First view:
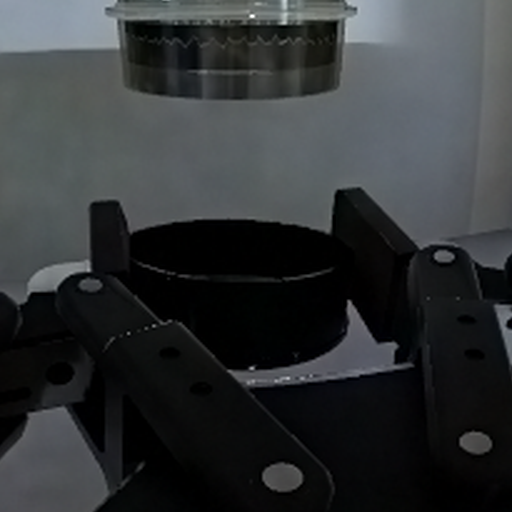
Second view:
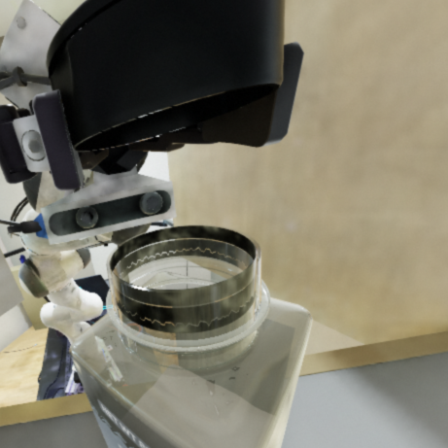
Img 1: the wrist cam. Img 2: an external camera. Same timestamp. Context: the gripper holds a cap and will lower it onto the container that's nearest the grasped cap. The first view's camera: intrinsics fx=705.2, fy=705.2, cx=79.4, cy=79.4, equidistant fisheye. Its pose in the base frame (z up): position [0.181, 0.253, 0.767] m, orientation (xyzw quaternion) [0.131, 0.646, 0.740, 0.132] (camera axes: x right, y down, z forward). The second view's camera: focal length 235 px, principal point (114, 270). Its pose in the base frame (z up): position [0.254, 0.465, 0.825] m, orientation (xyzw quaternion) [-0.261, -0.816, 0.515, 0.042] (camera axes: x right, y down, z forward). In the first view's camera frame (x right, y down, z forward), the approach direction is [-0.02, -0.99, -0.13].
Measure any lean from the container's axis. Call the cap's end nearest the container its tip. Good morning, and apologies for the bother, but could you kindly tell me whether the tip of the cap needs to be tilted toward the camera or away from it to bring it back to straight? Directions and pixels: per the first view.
Toward
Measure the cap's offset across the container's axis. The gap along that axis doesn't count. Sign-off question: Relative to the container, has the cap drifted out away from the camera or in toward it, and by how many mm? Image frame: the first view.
In toward the camera, 4.6 mm
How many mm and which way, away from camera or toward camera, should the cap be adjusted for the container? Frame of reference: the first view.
4.6 mm away from the camera.
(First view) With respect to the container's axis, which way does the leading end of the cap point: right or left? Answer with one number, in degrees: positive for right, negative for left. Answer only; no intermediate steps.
+0.4
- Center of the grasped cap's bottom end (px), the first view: (236, 245)
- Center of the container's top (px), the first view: (231, 83)
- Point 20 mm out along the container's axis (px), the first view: (230, 169)
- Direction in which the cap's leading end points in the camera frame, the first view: [0.00, -1.00, -0.04]
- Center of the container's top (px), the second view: (176, 250)
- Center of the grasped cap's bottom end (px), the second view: (163, 125)
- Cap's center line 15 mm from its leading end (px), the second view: (154, 60)
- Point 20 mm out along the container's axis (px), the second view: (171, 189)
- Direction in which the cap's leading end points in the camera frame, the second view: [0.24, 0.89, 0.38]
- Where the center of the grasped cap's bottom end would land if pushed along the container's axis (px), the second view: (174, 244)
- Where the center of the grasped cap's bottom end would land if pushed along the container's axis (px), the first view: (240, 86)
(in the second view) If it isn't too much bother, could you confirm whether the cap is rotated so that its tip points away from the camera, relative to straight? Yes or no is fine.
No
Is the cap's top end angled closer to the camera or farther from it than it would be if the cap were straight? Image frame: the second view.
It's angled farther from the camera.
